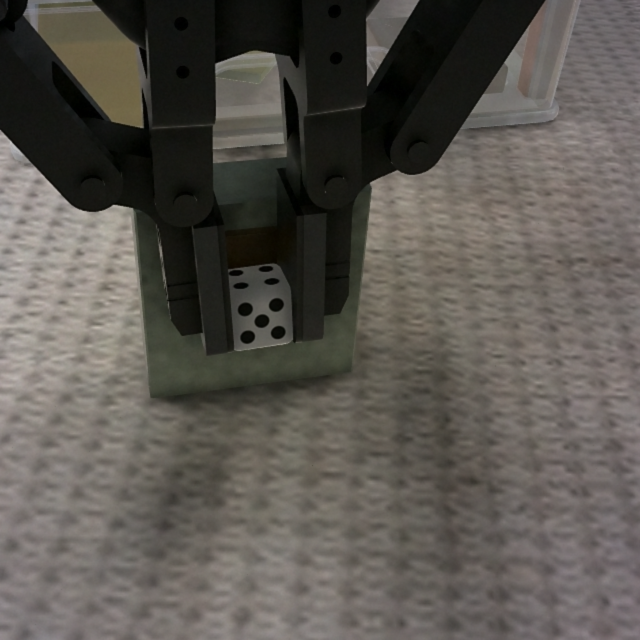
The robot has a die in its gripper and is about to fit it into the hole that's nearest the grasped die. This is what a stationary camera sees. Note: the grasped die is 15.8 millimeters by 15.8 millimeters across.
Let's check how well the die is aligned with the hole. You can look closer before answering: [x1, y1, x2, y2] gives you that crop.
[150, 170, 330, 350]
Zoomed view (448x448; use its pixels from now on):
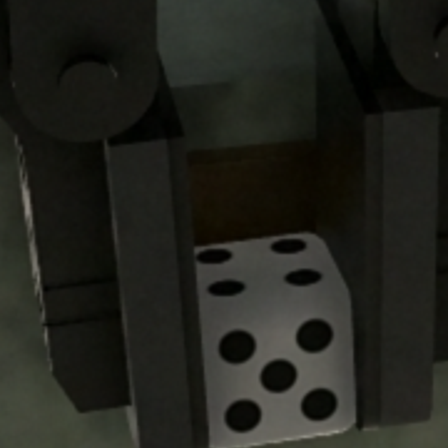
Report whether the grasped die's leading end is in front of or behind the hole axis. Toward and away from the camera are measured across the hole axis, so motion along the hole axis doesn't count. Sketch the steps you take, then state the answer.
Leading end at (250, 305), hole at (241, 238)
Gap along the axis ≈ 5.4 mm
Pushed straight in, it lands at (240, 272)
Its miss has a component of 31.7 px away from the viewer
Scale that way ≈ 7.54 px/mm
Offset = 31.7 / 7.54 = 4.2 mm
So: behind
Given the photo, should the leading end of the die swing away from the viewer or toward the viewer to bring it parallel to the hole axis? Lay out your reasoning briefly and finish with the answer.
If it were straight, the die would be seen about 41° from end-on
It's seen about 27° from end-on
Its tail end leans 41 - 27 = 14° toward the viewer, so its leading end points away from the viewer
So: toward
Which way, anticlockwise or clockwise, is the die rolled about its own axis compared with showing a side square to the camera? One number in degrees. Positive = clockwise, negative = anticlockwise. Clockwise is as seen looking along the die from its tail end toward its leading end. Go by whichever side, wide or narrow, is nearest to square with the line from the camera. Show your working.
Across its leading end, its midline runs from (174, 316) to (325, 295)
Square to the camera, that would run from (178, 334) to (321, 277)
So it's rolled about 16° clockwise
So: 16
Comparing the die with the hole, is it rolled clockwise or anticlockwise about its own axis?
anticlockwise
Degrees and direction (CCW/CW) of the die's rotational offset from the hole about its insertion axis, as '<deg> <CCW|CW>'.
2 CCW
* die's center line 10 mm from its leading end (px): (267, 349)
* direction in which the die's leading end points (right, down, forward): [-0.23, -0.45, 0.86]
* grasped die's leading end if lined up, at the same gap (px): (251, 272)
